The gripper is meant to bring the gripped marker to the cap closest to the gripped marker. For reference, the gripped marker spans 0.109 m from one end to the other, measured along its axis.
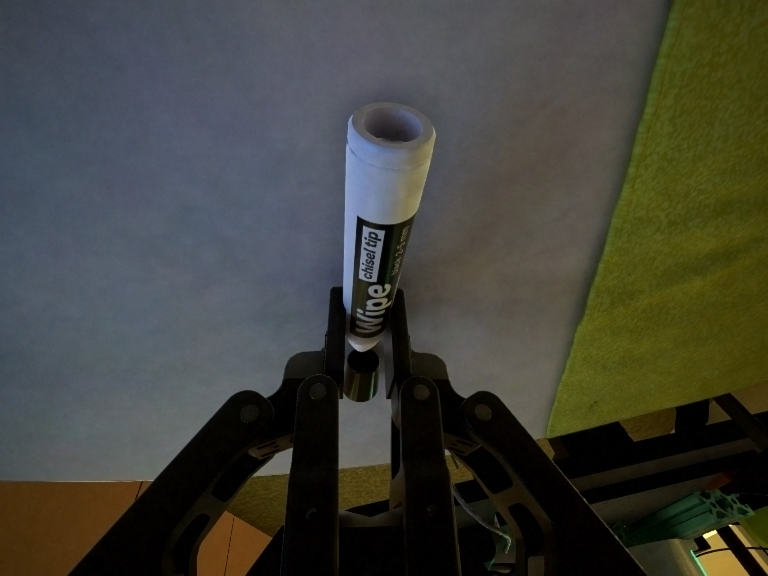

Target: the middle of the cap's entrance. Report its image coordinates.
(363, 360)
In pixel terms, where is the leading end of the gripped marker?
(361, 343)
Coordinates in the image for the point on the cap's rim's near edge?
(361, 372)
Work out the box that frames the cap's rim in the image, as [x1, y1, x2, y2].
[348, 348, 378, 372]
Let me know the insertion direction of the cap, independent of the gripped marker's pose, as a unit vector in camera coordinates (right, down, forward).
[-0.13, 0.77, 0.63]
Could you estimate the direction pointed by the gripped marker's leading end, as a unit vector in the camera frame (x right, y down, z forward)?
[-0.11, 0.55, 0.83]
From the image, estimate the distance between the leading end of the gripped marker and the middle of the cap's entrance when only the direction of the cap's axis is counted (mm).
12.4
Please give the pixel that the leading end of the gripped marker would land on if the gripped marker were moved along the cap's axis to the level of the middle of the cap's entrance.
(359, 360)
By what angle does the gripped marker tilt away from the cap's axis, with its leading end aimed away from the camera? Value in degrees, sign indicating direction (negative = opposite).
16.9
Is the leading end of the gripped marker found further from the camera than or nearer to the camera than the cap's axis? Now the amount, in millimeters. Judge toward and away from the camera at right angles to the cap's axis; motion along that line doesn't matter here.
0.4 mm nearer
